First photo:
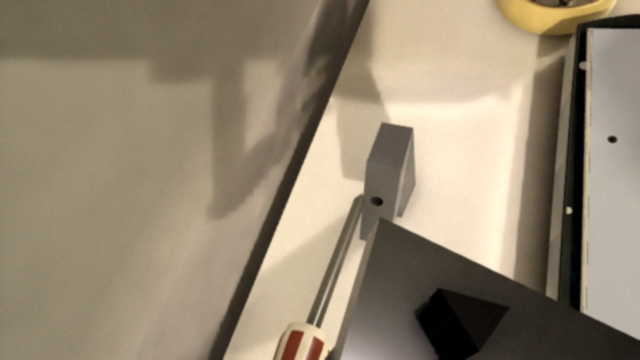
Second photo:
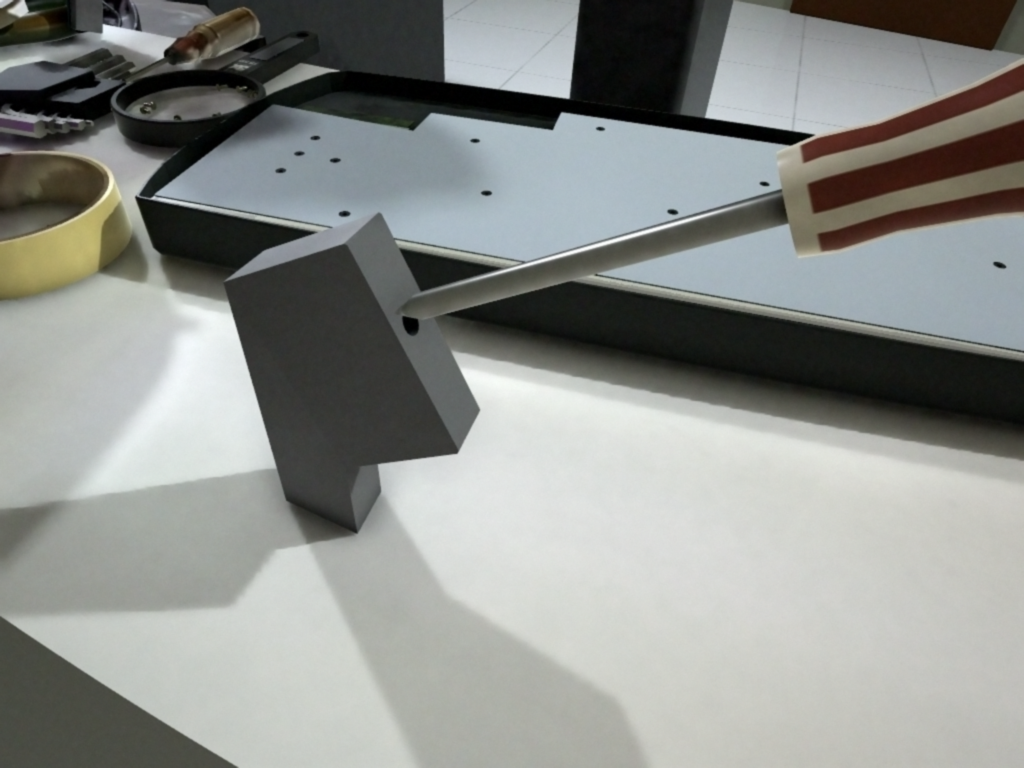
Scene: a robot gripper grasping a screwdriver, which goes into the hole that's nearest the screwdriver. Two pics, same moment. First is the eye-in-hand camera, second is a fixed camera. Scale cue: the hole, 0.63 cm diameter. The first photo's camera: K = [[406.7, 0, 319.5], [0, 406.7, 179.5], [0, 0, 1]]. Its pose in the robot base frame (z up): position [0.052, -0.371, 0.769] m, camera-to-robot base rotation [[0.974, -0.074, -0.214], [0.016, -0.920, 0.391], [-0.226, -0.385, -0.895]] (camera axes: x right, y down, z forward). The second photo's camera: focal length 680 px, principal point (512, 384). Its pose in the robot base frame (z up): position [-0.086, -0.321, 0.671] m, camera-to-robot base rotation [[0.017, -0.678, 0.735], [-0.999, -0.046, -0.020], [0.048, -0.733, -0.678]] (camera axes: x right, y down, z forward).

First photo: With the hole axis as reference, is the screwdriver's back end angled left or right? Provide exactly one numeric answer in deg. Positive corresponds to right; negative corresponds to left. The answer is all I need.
-0.6
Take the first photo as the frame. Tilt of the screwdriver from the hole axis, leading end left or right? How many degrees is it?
0.6° right
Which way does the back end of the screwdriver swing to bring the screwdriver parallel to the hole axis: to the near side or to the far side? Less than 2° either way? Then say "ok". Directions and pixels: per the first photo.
ok
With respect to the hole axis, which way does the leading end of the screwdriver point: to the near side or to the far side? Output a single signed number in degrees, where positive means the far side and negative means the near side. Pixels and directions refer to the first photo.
1.2
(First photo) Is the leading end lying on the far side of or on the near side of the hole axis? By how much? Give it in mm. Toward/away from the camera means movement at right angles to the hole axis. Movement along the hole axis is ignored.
4.8 mm to the near side
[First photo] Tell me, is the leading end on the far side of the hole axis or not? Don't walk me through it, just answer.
No
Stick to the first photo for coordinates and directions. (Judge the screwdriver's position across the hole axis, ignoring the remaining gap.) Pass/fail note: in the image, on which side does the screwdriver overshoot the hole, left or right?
Left
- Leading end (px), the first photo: (362, 192)
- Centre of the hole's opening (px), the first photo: (376, 201)
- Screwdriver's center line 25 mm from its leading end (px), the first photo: (349, 228)
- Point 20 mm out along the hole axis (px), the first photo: (367, 230)
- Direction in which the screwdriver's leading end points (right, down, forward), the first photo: [0.32, -0.62, 0.72]
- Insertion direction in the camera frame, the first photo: [0.31, -0.64, 0.70]
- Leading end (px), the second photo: (392, 313)
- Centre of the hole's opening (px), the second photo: (410, 322)
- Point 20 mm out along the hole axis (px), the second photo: (488, 304)
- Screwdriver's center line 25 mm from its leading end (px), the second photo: (494, 286)
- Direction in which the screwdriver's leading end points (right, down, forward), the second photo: [-0.87, 0.17, 0.46]
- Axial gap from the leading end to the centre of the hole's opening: 2.0 mm
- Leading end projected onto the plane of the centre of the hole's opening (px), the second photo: (385, 315)
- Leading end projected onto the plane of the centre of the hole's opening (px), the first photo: (363, 189)
